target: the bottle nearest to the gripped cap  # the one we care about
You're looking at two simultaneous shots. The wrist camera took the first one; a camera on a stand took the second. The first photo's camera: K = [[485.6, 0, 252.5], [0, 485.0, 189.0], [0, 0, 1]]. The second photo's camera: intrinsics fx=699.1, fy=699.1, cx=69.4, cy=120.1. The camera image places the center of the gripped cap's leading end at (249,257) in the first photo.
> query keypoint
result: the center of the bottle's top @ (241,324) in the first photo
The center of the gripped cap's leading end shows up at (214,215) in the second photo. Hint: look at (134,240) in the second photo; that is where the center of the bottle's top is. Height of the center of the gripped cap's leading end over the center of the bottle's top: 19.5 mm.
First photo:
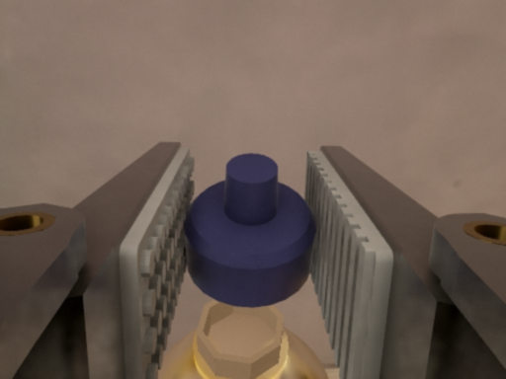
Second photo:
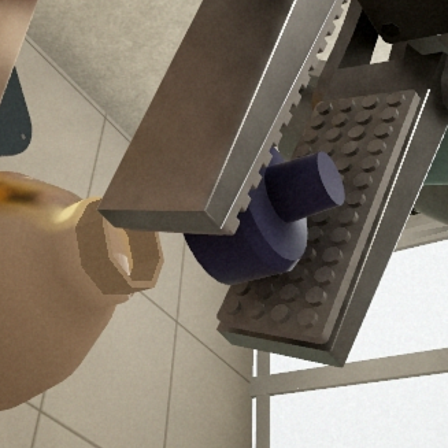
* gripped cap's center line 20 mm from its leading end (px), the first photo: (251,177)
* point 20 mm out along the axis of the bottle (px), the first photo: (241,262)
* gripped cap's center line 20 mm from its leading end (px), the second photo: (319,181)
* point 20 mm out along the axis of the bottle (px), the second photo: (222,212)
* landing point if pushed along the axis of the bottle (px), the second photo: (127,242)
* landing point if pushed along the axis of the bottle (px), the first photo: (248,318)
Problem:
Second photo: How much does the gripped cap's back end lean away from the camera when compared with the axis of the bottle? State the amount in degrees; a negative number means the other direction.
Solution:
-1
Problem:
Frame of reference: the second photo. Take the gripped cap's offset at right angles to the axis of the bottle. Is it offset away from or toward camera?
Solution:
Toward
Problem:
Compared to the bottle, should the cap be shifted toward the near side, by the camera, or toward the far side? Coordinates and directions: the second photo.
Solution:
Toward the far side, 2.3 mm.
